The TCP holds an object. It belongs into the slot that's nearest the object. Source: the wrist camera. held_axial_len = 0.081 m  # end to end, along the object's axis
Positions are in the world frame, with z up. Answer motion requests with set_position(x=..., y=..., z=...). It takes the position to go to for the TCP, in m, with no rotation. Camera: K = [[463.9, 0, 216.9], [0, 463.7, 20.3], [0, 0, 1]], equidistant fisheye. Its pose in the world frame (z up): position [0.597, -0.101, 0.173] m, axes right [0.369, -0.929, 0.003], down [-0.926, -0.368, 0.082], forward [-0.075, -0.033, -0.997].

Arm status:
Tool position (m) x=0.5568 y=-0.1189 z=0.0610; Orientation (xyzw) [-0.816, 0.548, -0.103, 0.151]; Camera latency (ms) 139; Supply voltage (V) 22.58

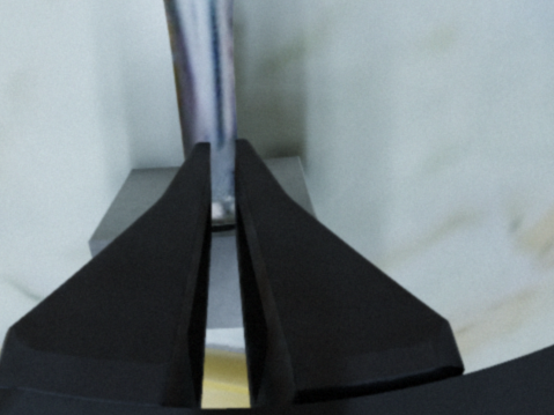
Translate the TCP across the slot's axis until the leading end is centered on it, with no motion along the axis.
set_position(x=0.5568, y=-0.1190, z=0.0563)
